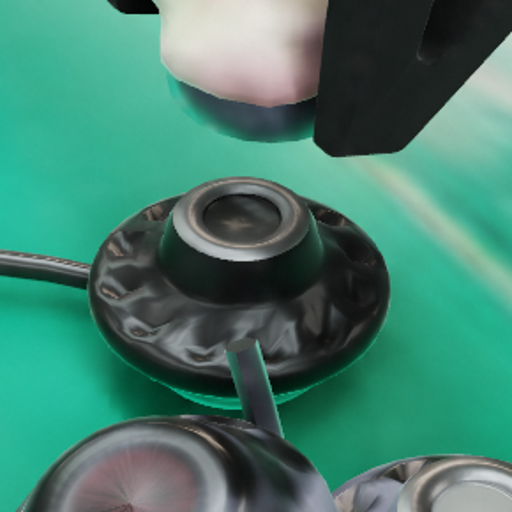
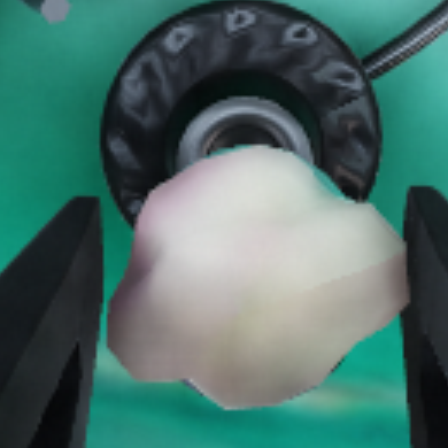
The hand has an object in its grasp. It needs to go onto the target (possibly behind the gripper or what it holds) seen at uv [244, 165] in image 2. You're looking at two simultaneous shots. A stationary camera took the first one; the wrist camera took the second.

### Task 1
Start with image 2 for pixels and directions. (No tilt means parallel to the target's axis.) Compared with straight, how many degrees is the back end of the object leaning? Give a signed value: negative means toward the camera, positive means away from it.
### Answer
-4°
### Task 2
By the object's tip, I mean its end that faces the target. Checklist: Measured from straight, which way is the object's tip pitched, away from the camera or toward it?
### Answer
The tip is pitched 4° away from the camera.
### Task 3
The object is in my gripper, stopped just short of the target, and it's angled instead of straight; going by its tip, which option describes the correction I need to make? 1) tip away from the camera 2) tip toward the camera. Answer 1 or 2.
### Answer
2
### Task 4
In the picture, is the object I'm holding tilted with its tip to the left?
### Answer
No
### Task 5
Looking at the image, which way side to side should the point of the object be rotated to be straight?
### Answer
Left
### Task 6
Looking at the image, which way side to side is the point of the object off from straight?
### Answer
Right
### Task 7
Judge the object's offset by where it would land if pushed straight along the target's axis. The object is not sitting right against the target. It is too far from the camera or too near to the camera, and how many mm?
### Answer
Too far from the camera, by 4.0 mm.
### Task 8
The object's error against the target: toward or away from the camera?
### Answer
Away
